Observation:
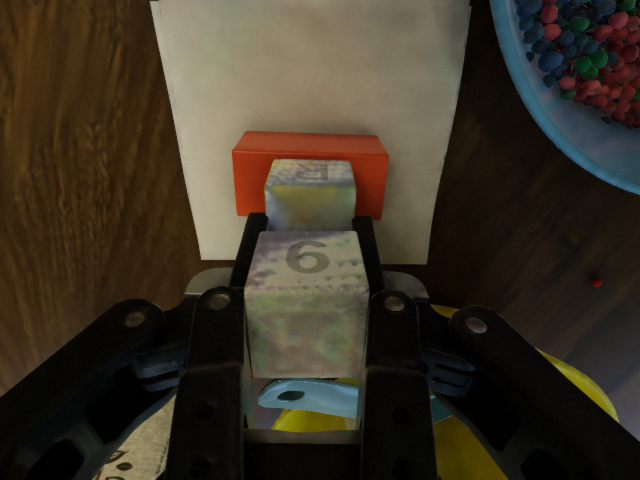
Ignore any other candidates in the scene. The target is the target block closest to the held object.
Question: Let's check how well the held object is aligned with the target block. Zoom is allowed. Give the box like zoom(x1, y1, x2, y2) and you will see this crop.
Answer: zoom(180, 90, 470, 380)
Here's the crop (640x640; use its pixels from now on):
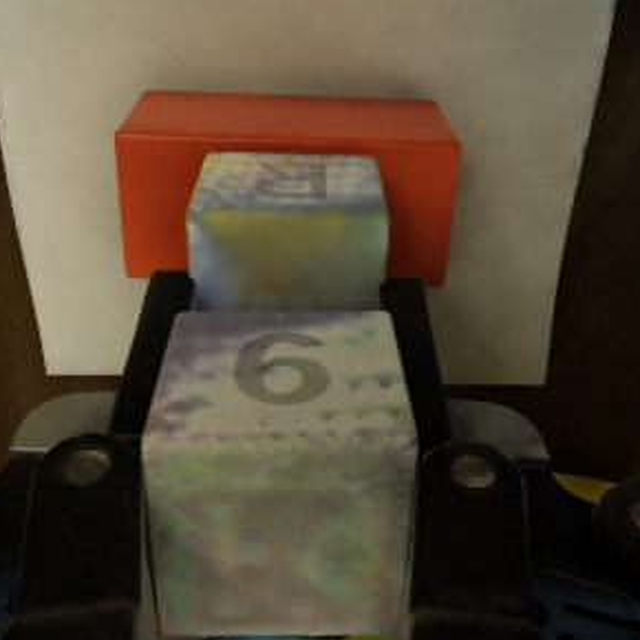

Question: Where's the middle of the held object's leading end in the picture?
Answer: (283, 399)

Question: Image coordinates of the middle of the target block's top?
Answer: (286, 305)

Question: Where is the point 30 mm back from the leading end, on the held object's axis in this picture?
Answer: (280, 545)

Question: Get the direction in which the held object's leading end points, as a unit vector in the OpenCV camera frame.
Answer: [-0.01, -0.48, 0.88]

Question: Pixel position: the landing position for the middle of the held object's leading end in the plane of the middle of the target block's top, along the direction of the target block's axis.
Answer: (284, 358)

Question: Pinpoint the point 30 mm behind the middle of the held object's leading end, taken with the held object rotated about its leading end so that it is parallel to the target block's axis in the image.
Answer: (278, 546)

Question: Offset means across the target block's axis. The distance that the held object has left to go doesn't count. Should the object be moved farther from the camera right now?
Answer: No

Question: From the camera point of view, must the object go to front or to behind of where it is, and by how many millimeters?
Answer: To front, 9.4 mm

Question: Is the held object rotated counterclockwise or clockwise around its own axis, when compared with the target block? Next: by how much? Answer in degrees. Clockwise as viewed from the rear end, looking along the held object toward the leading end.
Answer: counterclockwise, 1°

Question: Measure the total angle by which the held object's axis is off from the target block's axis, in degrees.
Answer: 1°
